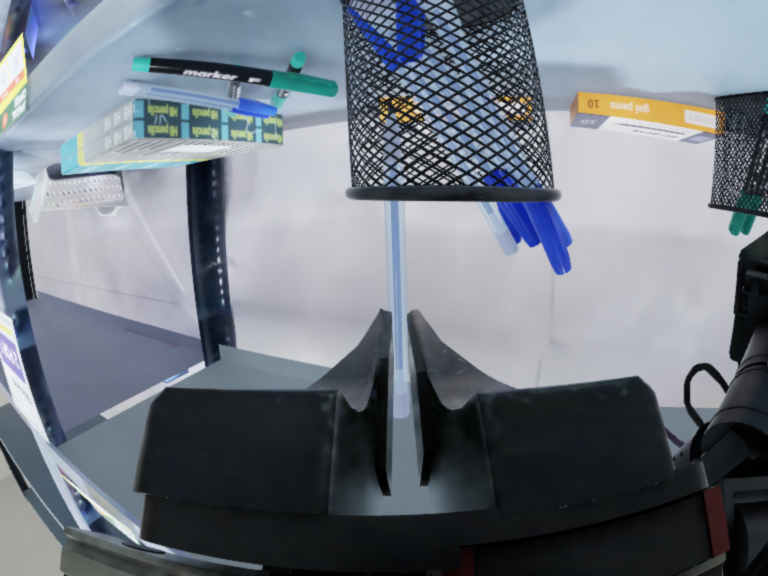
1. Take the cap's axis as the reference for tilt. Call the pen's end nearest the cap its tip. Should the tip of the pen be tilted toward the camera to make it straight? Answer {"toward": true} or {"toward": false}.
{"toward": true}

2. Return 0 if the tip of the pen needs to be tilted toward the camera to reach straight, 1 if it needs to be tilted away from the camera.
0

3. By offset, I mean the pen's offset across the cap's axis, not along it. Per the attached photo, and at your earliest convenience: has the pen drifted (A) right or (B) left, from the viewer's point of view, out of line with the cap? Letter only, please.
B

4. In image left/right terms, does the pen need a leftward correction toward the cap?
No
